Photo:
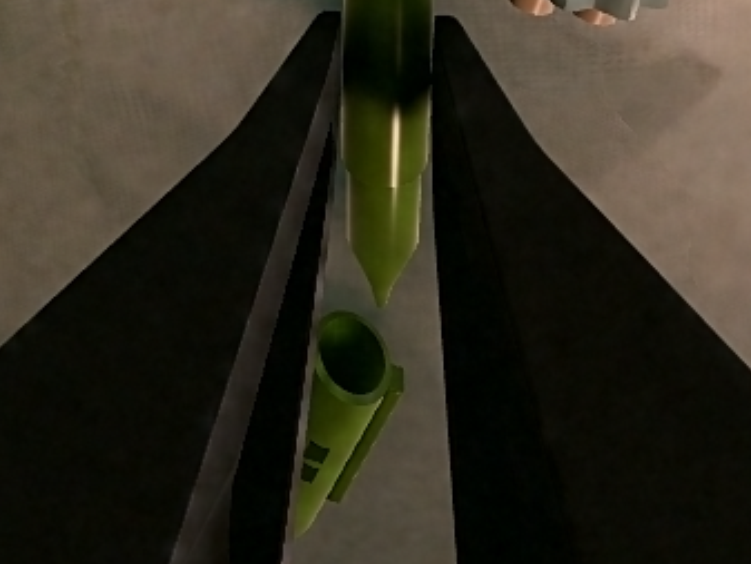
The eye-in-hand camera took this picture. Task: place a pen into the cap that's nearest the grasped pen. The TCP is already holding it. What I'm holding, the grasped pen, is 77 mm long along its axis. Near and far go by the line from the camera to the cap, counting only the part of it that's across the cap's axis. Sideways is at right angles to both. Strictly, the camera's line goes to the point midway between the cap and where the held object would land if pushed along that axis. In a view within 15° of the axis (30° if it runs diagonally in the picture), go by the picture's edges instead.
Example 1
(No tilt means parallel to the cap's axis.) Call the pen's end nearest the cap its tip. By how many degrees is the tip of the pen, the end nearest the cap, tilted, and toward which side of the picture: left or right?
20° to the right

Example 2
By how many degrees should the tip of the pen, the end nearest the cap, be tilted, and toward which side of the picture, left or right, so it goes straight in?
20° to the left
